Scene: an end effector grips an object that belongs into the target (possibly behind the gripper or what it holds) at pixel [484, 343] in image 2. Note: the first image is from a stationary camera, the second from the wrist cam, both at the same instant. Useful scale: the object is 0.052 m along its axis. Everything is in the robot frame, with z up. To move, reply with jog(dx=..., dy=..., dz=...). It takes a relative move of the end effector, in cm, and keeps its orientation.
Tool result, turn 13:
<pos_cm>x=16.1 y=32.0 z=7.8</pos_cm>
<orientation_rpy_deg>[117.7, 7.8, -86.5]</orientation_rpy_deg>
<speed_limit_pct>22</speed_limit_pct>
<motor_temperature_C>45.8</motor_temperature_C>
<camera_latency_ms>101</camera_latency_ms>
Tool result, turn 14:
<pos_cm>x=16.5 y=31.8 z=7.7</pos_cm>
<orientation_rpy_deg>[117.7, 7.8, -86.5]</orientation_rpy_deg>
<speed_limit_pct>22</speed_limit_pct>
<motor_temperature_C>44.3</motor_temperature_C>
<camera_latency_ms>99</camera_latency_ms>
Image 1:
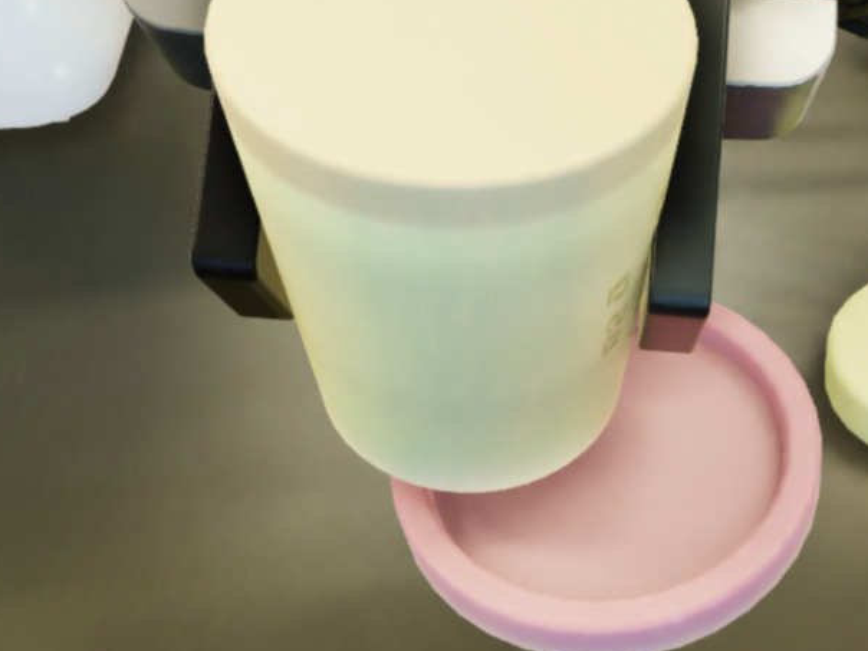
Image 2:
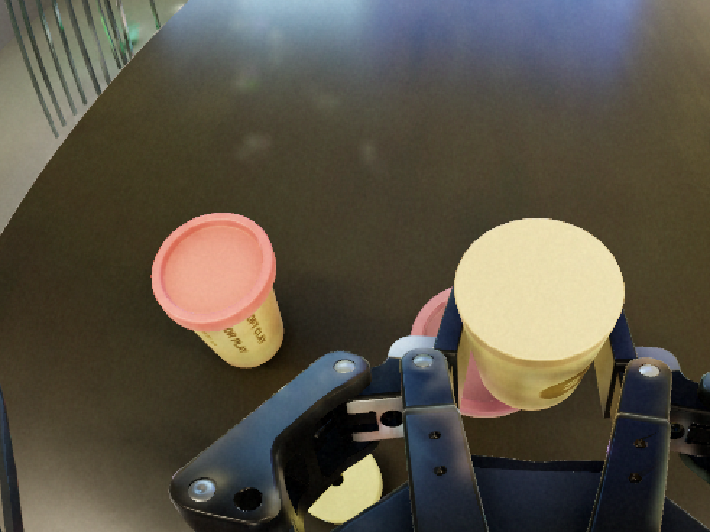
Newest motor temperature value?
44.3 C
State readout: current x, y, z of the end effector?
x=16.5 y=31.8 z=7.7
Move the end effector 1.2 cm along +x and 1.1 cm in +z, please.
jog(dx=1.2, dy=0.0, dz=1.1)
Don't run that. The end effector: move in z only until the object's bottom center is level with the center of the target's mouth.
jog(dx=0.0, dy=0.0, dz=-0.4)
